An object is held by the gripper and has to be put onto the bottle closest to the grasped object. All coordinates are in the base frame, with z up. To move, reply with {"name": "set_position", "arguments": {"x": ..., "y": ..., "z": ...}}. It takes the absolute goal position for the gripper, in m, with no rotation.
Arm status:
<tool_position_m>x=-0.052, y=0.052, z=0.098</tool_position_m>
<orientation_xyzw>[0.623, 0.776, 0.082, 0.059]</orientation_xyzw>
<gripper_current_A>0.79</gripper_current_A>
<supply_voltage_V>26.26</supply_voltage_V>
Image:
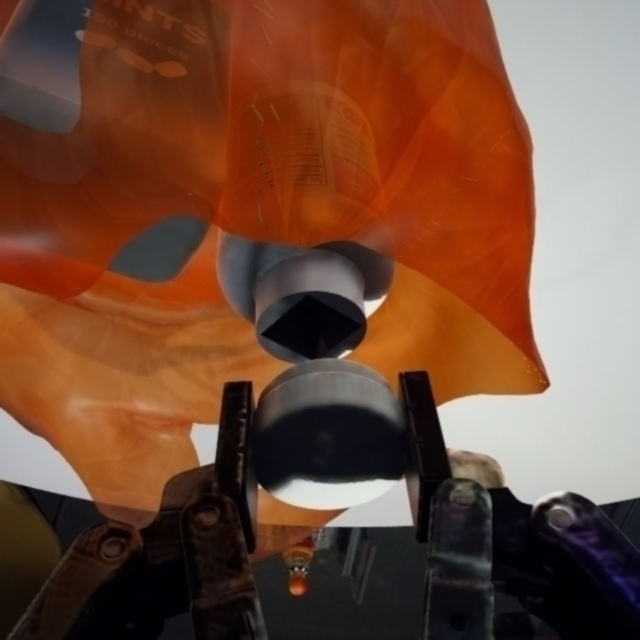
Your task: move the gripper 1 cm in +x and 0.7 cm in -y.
{"name": "set_position", "arguments": {"x": -0.042, "y": 0.045, "z": 0.098}}
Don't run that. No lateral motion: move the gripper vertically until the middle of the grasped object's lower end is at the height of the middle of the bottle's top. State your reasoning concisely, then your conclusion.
Now at x=-0.052, y=0.052, z=0.098
Move by x=0.000, y=0.000, z=-0.028
x: -0.052 + 0.000 = -0.052
y: 0.052 + 0.000 = 0.052
z: 0.098 - 0.028 = 0.070
Answer: {"name": "set_position", "arguments": {"x": -0.052, "y": 0.052, "z": 0.070}}
